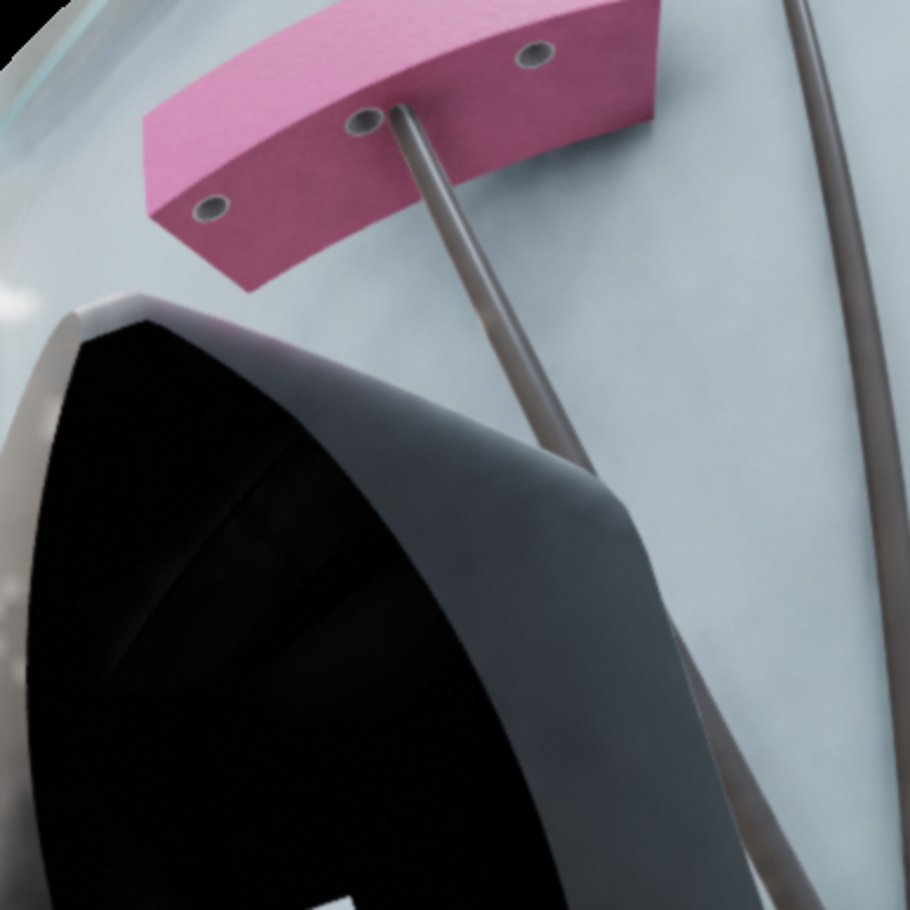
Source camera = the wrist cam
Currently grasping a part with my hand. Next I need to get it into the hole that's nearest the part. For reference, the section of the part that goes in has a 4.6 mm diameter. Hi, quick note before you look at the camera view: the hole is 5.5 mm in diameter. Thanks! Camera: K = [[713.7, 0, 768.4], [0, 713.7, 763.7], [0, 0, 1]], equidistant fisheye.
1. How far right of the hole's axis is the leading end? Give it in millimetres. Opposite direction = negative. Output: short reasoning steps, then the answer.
Leading end at [398, 109], hole at [364, 121]
Gap along the axis ≈ 0.8 mm
Pushed straight in, it lands at [397, 106]
Its miss has a component of 35.7 px right
Scale that way ≈ 6.37 px/mm
Offset = 35.7 / 6.37 = 5.6 mm
So: 5.6

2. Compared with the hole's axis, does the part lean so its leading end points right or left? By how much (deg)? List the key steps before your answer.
Leading end at [398, 109]
50 mm back along its center line: [507, 337]
If it were straight, that would be at [475, 342]
The difference has a component of 33.0 px right
At about 7.28 px/mm, that's 33.0 / 7.28 = 4.5 mm
Its rear end leans asin(4.5 / 50) = 5° that way, so its leading end points left
So: 5° left

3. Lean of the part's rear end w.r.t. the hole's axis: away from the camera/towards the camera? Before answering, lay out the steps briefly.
Leading end at [398, 109]
50 mm back along its center line: [507, 337]
If it were straight, that would be at [475, 342]
The difference has a component of 8.5 px away from the camera
At about 2.94 px/mm, that's 8.5 / 2.94 = 2.9 mm
Its rear end leans asin(2.9 / 50) = 3° that way, so its leading end points towards the camera
So: away

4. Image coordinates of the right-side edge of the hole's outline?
[381, 115]

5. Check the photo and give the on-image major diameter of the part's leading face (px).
28

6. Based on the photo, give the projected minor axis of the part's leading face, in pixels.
15

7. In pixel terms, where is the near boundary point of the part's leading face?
[396, 101]

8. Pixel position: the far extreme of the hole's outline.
[367, 131]

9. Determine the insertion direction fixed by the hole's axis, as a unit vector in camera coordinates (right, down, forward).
[-0.36, -0.90, -0.25]

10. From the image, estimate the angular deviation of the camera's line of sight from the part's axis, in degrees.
48

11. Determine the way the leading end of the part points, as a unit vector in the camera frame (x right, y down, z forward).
[-0.43, -0.85, -0.32]

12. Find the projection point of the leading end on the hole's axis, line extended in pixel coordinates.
[365, 124]
